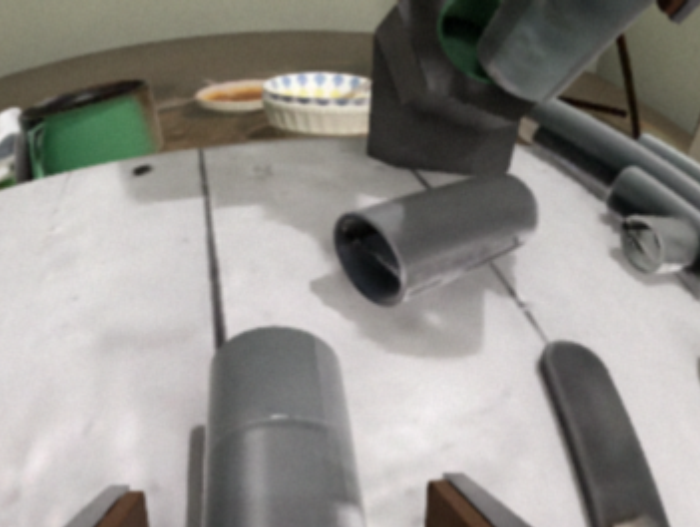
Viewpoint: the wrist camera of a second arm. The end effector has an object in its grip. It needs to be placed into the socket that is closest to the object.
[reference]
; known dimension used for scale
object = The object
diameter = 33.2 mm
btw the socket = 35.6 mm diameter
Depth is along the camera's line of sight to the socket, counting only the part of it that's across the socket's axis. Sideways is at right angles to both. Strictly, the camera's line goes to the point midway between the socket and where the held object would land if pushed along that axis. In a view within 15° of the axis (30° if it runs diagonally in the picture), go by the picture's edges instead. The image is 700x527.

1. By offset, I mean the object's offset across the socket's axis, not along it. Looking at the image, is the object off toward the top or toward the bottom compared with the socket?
It's off toward the bottom of the image.

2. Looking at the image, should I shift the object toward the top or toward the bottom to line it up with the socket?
Shift it toward the top of the image.

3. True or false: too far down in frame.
True

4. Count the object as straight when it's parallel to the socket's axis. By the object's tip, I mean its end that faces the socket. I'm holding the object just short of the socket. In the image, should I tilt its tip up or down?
Up

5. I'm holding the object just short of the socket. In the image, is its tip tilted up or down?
Down

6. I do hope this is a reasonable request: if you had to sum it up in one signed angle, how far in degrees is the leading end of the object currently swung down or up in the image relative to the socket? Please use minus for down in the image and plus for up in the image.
-19°
